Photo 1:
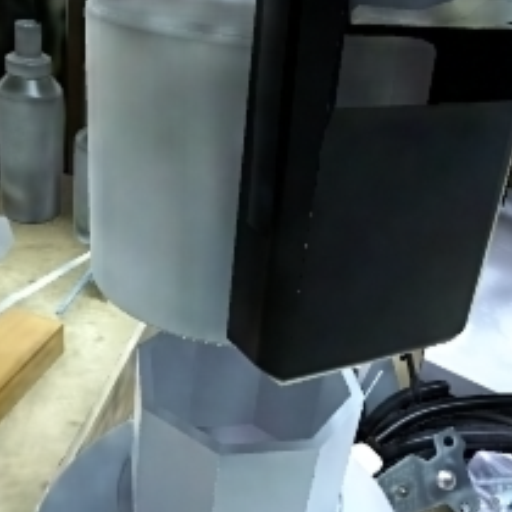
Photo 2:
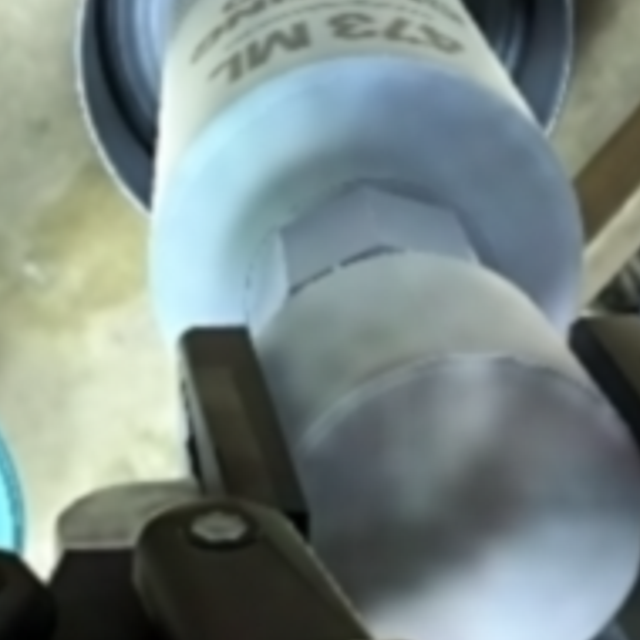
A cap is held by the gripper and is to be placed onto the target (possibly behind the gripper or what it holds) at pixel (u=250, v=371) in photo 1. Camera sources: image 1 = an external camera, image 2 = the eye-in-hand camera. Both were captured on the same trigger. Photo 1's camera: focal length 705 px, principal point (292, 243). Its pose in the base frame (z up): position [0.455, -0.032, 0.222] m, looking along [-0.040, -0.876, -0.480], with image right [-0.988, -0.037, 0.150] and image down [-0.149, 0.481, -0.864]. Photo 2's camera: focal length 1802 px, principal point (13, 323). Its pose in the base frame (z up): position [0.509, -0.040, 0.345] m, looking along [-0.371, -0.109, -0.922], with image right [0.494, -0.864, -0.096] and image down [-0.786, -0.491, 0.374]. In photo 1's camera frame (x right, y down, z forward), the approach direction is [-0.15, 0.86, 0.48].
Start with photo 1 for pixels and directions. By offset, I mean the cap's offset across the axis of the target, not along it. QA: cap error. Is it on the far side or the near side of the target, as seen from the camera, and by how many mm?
Near side, 1.4 mm
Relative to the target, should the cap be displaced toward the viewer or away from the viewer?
Away from the viewer
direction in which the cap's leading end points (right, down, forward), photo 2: [0.00, -0.37, 0.93]
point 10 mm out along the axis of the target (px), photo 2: (397, 406)
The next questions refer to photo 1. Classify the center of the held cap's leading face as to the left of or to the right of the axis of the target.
left
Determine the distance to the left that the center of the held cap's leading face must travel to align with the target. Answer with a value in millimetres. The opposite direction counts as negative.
-1.5
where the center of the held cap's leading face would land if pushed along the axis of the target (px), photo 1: (236, 377)
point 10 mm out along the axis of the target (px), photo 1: (261, 300)
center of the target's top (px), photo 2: (387, 366)
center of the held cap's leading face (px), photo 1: (252, 265)
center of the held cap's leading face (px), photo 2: (398, 409)
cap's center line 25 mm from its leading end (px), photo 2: (459, 533)
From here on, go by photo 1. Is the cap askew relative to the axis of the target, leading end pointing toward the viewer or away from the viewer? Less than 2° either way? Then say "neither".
toward
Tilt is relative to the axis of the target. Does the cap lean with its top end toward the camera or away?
away
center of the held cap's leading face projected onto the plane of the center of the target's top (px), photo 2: (384, 348)
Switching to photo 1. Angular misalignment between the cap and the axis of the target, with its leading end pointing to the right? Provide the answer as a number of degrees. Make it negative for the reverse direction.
+3
